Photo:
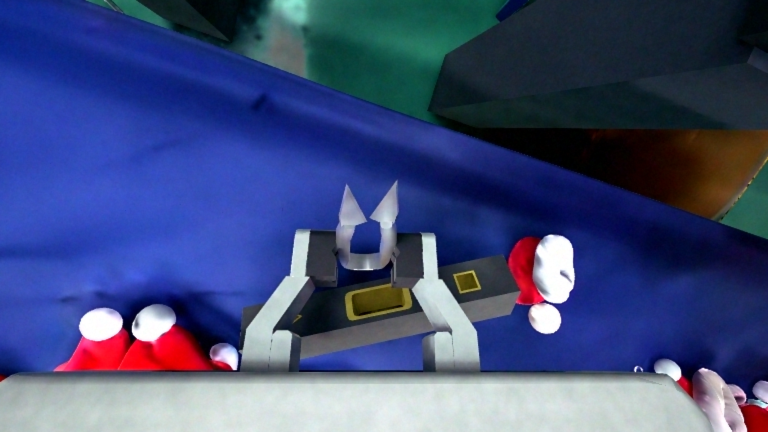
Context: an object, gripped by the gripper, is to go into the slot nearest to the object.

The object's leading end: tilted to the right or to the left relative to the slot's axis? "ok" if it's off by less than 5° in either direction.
ok

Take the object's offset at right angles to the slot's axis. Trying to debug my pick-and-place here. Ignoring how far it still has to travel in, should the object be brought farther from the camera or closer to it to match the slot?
Closer

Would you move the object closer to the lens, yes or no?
Yes

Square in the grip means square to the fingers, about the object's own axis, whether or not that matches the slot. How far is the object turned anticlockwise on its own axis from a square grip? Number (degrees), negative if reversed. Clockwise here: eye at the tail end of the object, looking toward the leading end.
2

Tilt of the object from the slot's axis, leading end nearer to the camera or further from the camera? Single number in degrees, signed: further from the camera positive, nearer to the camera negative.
23

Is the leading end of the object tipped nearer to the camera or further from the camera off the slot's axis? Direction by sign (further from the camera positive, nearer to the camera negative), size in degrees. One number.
23

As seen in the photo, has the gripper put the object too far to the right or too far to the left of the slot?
It has put it too far to the left.

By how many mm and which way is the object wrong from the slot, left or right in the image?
2.5 mm left

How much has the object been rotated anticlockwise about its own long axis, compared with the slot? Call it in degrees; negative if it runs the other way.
-9

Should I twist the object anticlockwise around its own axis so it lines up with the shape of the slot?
Yes
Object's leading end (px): (363,262)
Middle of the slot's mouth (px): (378,300)
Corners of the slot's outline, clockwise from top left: (350,294), (401,283), (406,306), (353,317)
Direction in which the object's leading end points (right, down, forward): [-0.08, 0.31, 0.95]
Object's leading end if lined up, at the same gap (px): (374,285)
